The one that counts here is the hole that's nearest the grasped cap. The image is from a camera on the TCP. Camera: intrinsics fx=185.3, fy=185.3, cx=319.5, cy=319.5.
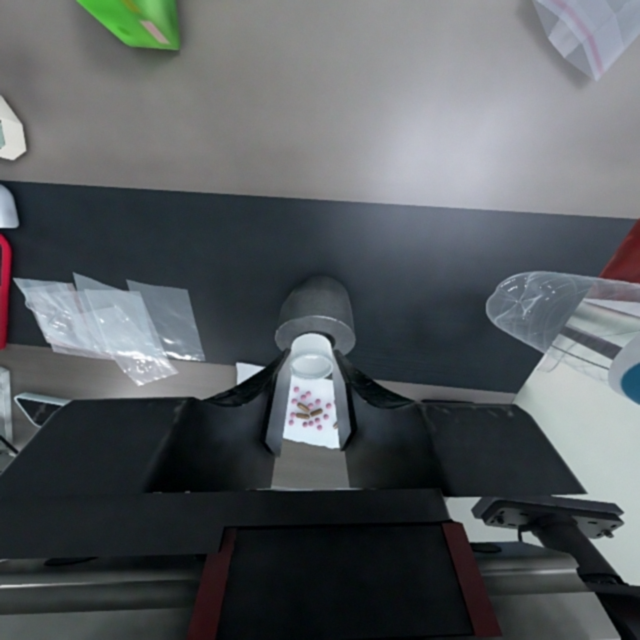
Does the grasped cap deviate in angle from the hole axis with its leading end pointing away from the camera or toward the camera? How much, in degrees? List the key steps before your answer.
Leading end at [311, 346]
20 mm back along its center line: [311, 367]
If it were straight, that would be at [310, 369]
The difference has a component of 1.9 px toward the camera
At about 0.63 px/mm, that's 1.9 / 0.63 = 3.0 mm
Its back end leans asin(3.0 / 20) = 9° that way, so its leading end points away from the camera
Final answer: Away, 9 degrees
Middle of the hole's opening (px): [315, 343]
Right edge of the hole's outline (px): [335, 344]
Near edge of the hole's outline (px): [316, 330]
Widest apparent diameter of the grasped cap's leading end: 39 px
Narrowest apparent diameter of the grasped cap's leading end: 26 px
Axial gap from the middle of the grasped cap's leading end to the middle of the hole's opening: 3.5 mm
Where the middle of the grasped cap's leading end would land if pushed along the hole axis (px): [311, 342]
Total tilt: 9 degrees
